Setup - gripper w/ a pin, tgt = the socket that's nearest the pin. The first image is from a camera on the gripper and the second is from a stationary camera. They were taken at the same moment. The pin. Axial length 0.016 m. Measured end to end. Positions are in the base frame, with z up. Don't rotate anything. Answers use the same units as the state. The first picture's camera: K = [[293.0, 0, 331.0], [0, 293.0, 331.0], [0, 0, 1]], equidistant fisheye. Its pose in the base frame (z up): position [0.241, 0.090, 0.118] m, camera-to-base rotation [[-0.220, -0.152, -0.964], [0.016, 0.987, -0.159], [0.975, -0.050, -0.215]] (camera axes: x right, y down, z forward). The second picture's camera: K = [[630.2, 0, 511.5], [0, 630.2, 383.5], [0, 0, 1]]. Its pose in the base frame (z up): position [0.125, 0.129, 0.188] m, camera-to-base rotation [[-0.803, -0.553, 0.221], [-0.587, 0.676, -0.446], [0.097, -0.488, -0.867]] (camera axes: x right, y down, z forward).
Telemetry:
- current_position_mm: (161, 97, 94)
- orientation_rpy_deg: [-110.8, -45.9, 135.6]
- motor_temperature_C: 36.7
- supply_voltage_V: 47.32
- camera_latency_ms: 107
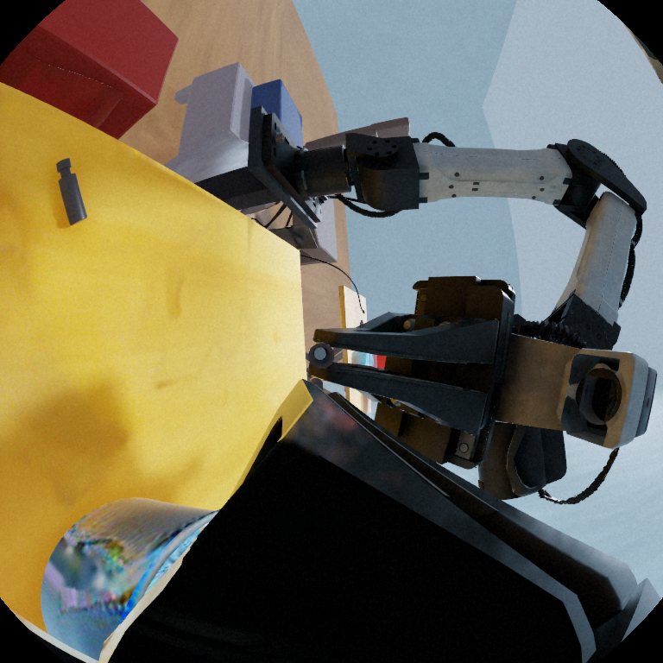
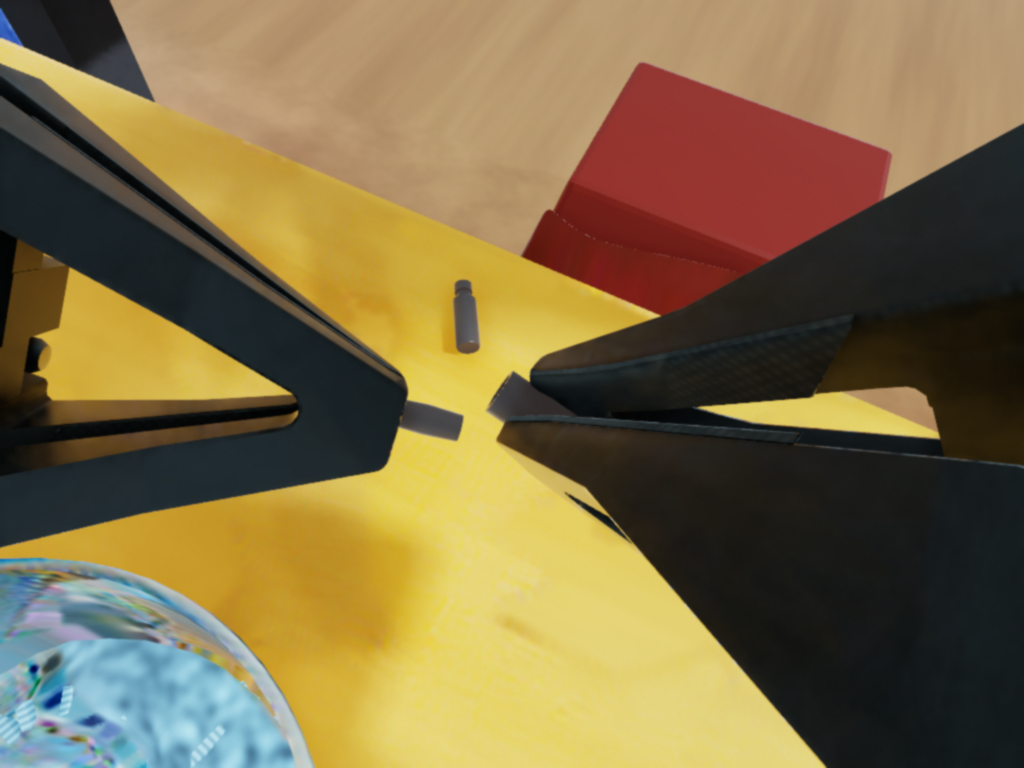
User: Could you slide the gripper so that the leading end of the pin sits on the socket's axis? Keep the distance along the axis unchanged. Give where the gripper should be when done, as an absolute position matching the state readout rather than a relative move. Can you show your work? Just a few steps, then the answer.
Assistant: Now at (161, 97, 94)
Move by (1, -9, 2)
x: 161 + 1 = 162
y: 97 - 9 = 88
z: 94 + 2 = 96
Answer: (162, 88, 96)
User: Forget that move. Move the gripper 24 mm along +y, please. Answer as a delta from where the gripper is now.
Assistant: (0, 24, 0)
